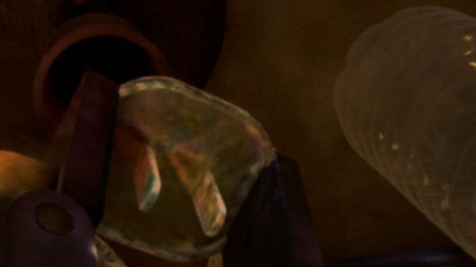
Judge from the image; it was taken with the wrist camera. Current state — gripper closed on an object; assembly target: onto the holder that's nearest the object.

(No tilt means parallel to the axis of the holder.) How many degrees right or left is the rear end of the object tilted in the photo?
2° left.

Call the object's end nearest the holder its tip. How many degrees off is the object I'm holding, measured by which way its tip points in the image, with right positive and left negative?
2°

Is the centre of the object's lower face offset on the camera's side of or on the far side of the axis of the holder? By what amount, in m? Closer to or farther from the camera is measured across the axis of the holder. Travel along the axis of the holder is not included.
far side, 0.013 m

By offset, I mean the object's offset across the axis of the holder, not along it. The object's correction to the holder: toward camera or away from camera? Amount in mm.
Toward camera, 13 mm.

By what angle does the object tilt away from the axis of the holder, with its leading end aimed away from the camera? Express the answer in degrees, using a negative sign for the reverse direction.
1
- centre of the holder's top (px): (105, 96)
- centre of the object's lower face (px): (171, 169)
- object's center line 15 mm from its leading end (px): (181, 204)
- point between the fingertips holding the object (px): (172, 153)
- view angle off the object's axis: 25°
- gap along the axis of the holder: 0.016 m
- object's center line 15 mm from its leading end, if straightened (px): (184, 204)
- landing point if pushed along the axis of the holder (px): (159, 140)
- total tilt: 2°
